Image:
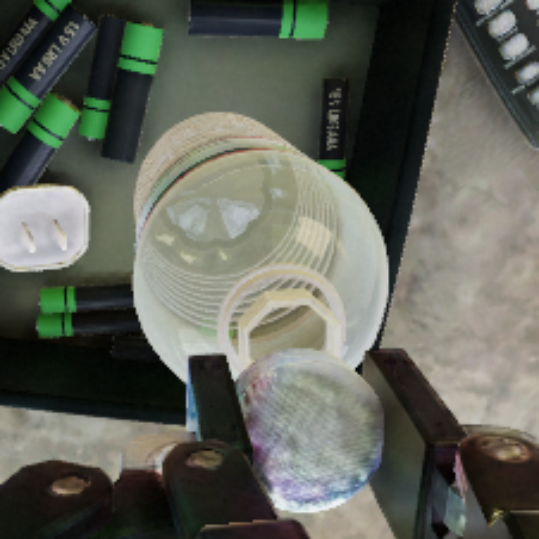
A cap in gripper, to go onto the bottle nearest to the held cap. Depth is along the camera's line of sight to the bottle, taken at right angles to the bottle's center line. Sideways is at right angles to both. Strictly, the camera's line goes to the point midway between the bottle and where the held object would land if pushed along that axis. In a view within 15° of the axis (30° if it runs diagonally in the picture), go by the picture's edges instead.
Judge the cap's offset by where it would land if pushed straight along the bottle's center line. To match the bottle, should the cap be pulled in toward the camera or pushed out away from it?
Pulled in
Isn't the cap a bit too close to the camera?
No
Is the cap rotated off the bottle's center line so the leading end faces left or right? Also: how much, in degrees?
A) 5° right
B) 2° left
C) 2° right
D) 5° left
D
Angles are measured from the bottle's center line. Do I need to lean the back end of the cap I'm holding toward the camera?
No.
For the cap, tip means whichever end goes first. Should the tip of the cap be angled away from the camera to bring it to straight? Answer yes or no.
no
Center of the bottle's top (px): [290, 346]
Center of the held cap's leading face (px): [296, 423]
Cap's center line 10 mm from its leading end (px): [307, 438]
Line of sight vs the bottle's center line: 21°
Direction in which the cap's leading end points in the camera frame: [0.02, -0.22, 0.97]
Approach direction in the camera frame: [0.03, -0.38, 0.93]
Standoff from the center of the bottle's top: 32.9 mm
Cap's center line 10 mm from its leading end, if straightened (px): [306, 447]
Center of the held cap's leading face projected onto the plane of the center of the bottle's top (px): [269, 360]
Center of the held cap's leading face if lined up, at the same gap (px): [321, 407]
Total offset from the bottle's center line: 5.2 mm
